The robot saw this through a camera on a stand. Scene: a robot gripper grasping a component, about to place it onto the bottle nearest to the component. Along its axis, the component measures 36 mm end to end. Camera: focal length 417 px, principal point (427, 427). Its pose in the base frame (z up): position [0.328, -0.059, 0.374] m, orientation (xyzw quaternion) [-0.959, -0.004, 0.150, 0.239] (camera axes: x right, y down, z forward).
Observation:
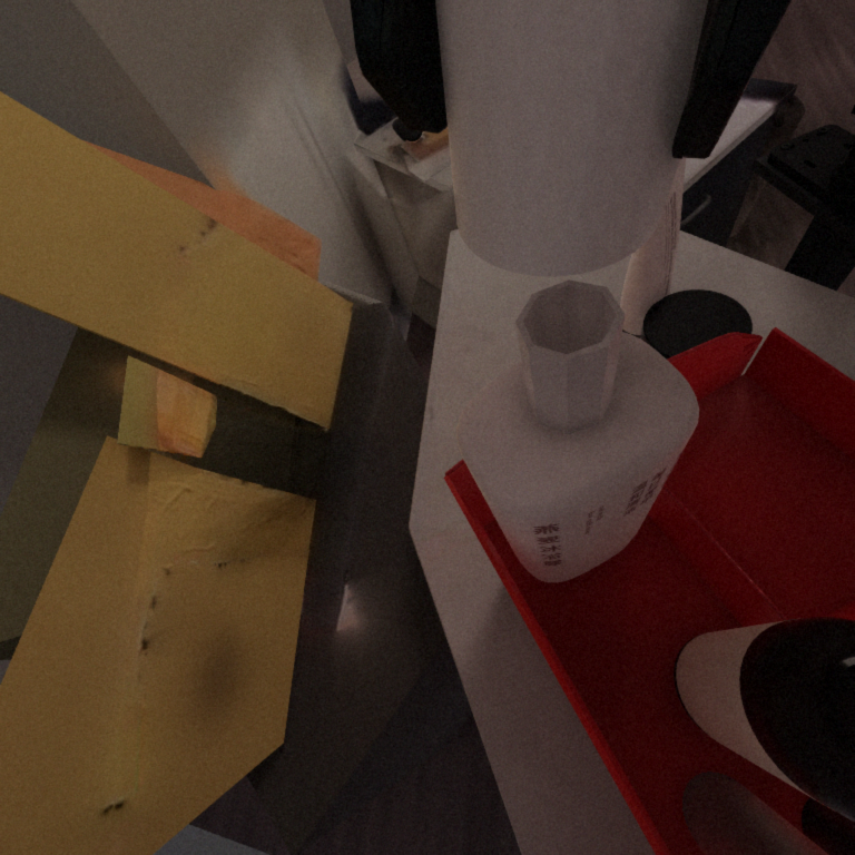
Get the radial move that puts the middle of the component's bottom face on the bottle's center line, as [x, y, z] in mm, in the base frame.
[2.2, 7.6, 0.0]

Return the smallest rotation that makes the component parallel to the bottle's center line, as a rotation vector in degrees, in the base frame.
[1, -7, 0]

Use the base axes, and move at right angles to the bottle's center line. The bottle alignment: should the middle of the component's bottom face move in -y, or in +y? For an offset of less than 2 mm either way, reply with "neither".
+y

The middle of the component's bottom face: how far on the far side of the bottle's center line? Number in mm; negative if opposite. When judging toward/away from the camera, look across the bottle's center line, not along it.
-7.7

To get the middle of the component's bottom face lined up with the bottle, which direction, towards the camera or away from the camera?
Away

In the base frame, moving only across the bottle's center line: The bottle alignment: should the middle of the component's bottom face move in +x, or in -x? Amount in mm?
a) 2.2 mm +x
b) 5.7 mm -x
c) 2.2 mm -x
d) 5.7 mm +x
a

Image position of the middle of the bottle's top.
(567, 318)

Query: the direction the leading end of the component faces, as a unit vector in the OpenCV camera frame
[0.16, 0.48, 0.86]

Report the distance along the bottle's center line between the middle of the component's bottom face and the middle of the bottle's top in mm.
30.8 mm

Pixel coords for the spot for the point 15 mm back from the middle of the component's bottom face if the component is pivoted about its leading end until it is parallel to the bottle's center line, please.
(549, 75)

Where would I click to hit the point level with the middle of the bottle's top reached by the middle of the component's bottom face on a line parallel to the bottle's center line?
(558, 349)

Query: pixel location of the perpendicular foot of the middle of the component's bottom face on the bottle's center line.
(567, 168)
